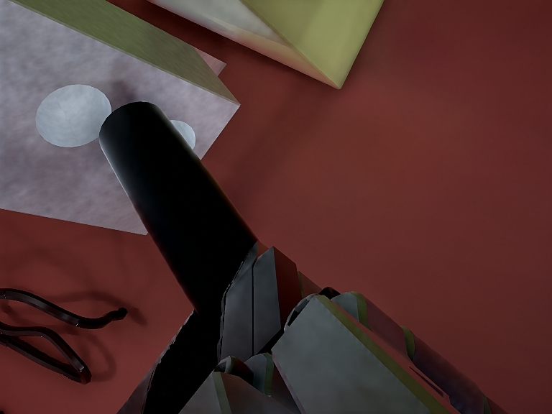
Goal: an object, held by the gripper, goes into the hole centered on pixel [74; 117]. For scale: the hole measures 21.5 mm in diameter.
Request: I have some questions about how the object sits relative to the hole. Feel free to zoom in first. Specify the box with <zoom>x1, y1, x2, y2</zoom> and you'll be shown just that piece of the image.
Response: <zoom>0, 0, 320, 320</zoom>
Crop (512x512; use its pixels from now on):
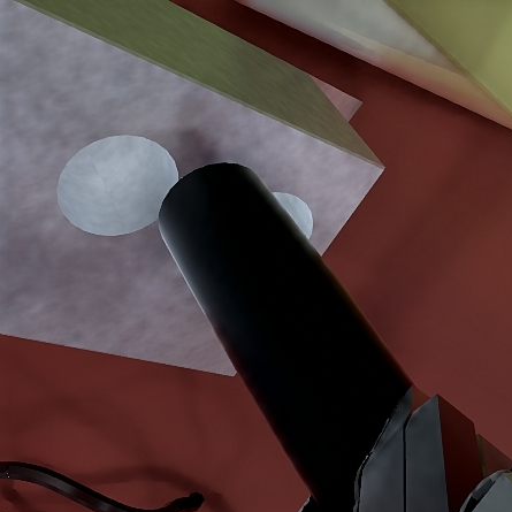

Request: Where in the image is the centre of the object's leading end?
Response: (212, 208)

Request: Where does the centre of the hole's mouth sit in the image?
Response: (119, 187)

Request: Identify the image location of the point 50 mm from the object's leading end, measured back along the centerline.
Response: (344, 407)

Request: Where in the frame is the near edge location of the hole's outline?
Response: (92, 142)

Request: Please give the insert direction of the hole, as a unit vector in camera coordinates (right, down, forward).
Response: [-0.49, -0.65, 0.58]

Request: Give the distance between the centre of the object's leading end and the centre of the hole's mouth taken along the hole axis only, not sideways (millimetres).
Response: 17.2 mm

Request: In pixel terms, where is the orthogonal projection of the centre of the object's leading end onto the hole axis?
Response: (149, 244)

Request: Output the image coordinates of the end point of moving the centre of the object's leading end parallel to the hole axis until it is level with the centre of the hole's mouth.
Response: (179, 154)

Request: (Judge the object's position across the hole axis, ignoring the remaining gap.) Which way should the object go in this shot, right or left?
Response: It should go left.

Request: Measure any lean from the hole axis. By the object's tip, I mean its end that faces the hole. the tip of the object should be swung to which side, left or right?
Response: right

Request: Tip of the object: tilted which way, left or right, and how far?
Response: 1.6° to the left

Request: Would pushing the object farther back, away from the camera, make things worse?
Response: No

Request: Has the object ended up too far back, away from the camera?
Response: No
